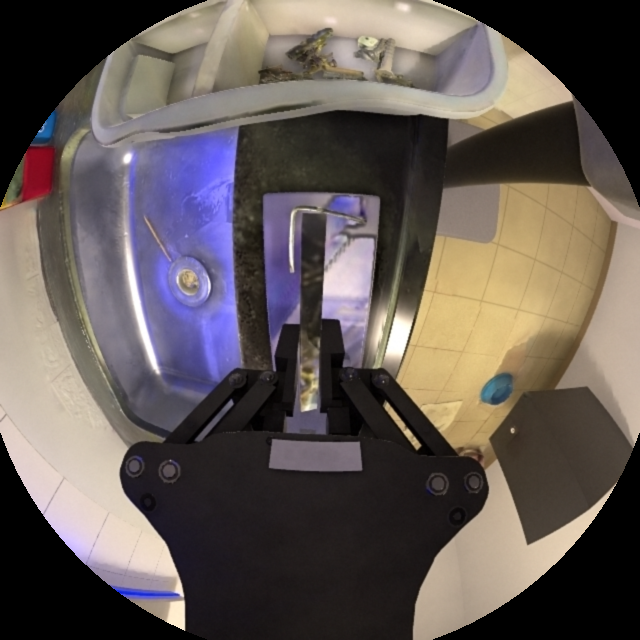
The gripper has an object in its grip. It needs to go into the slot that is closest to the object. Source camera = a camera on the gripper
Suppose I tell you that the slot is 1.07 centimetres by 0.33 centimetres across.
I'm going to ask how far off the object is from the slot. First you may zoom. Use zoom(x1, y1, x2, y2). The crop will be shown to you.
zoom(260, 360, 370, 470)
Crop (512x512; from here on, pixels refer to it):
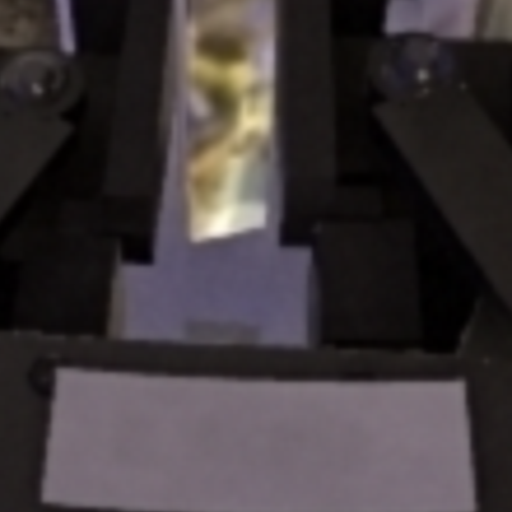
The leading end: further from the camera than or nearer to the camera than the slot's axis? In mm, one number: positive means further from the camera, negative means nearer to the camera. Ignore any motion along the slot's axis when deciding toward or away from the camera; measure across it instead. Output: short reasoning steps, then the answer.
Leading end at (227, 230), slot at (221, 331)
Gap along the axis ≈ 28.2 mm
Pushed straight in, it lands at (233, 367)
Its miss has a component of 36.7 px nearer to the camera
Scale that way ≈ 6.01 px/mm
Offset = 36.7 / 6.01 = 6.1 mm
Answer: -6.1
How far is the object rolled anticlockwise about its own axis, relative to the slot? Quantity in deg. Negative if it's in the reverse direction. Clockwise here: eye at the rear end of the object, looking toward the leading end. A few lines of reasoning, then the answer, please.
Across its leading end, its midline runs from (188, 239) to (264, 222)
Matched to the slot, that would run from (187, 226) to (266, 235)
So it's rolled about 25° anticlockwise
Answer: 25
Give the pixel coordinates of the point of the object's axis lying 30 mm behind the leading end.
(231, 24)
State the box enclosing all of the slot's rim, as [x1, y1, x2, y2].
[180, 318, 263, 344]
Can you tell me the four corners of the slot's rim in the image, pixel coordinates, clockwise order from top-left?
(183, 318), (263, 325), (260, 344), (180, 337)
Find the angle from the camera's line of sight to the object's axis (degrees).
41°
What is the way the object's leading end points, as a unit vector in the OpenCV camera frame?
[-0.04, 0.89, 0.46]
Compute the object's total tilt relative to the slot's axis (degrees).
2°
